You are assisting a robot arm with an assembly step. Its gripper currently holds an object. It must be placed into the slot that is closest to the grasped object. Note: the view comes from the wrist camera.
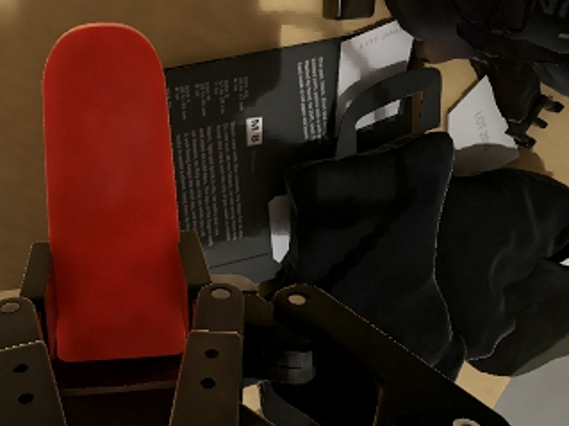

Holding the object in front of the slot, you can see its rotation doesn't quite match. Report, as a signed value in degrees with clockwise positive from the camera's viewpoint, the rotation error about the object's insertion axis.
+18.1 degrees
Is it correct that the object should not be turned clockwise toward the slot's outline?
Yes
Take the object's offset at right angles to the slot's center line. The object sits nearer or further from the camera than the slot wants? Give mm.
Further, 3 mm.
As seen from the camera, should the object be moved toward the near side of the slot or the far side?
near
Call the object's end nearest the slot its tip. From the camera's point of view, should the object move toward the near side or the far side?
Toward the near side.
